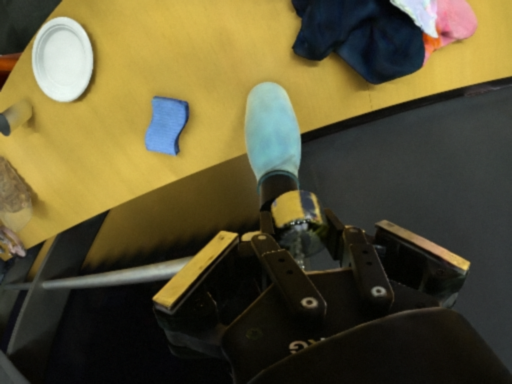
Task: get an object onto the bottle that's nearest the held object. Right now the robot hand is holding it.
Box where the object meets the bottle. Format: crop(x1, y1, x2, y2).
crop(230, 160, 350, 280)
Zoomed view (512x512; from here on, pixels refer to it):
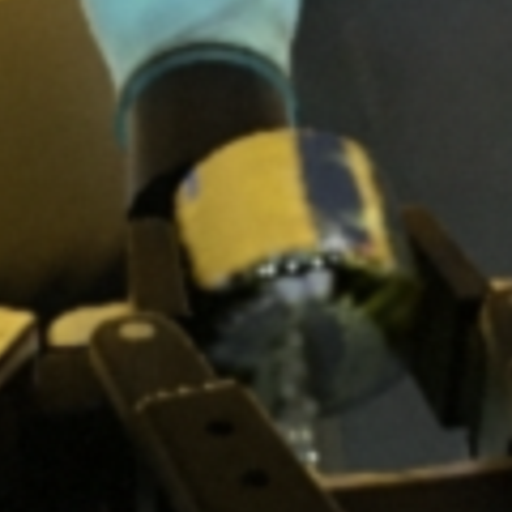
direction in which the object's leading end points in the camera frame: [0.00, -0.60, 0.80]
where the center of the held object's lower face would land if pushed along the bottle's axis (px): (275, 178)
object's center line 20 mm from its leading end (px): (298, 304)
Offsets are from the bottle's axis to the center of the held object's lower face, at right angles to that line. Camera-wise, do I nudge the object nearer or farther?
farther
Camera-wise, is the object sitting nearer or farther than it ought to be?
nearer
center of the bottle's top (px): (217, 224)
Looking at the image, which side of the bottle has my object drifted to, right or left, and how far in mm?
Right, 12 mm
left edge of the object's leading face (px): (169, 236)
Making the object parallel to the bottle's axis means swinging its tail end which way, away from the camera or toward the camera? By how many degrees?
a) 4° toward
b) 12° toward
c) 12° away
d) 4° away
d
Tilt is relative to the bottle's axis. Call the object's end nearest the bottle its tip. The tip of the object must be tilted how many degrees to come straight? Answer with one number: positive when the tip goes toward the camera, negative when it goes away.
+4°
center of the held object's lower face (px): (282, 219)
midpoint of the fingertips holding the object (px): (279, 263)
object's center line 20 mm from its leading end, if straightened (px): (296, 310)
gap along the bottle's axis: 10 mm
